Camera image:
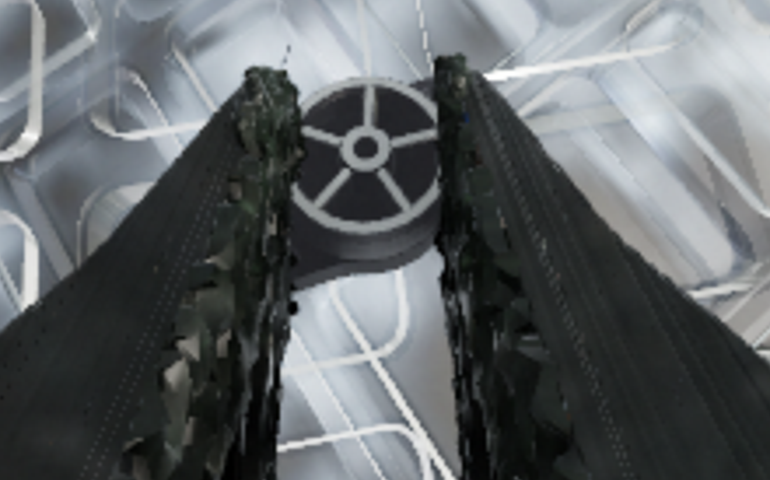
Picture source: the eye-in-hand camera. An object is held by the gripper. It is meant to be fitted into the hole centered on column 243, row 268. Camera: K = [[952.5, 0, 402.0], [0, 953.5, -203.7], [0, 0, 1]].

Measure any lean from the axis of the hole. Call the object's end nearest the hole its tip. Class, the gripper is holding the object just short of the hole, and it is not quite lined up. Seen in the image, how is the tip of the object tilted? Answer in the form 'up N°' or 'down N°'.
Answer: down 22°

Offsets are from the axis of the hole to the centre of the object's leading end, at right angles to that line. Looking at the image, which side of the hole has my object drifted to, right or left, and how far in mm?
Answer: Right, 17.1 mm

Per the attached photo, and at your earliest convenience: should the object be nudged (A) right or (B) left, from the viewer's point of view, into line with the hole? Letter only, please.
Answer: B

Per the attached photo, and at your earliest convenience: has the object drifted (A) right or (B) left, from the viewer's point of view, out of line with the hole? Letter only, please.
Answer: A

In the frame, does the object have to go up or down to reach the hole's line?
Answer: It has to go down in the frame.

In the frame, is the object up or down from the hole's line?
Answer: It's up from the line in the frame.
